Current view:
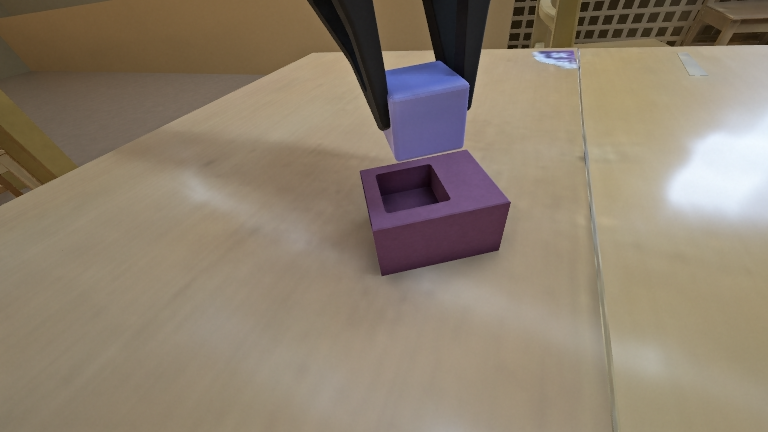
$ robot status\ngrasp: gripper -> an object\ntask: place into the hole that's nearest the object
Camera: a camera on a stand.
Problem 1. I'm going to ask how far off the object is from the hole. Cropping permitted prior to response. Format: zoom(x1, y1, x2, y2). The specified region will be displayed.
zoom(280, 30, 500, 250)
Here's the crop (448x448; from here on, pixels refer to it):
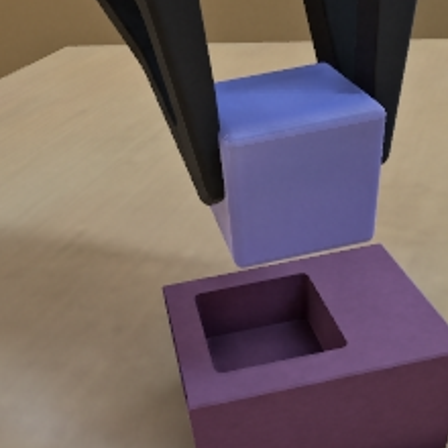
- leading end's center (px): (284, 222)
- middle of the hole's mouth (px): (265, 318)
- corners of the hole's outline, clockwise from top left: (193, 294), (306, 271), (349, 346), (215, 374)
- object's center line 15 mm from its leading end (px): (283, 154)
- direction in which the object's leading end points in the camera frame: [0.11, 0.71, 0.69]
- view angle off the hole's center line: 53.0 deg
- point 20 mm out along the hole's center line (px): (260, 248)
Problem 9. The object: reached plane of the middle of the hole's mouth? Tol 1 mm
no
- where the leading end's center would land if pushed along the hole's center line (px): (287, 323)
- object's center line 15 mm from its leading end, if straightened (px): (282, 153)
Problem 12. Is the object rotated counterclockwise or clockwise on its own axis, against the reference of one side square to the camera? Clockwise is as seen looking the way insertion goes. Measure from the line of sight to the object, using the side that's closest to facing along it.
counterclockwise
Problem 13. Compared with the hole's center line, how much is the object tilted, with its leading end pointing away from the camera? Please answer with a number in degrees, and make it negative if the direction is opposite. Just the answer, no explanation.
1.3
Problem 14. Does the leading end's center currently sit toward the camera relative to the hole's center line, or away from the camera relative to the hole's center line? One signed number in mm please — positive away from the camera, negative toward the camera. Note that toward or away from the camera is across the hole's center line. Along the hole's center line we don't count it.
-2.5
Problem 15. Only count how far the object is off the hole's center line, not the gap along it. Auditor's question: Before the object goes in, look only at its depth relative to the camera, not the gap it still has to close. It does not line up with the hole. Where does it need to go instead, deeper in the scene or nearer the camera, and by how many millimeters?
Deeper in the scene, 2.5 mm
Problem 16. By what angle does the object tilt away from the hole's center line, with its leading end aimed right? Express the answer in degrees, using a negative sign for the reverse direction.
-0.3
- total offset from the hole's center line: 6.1 mm
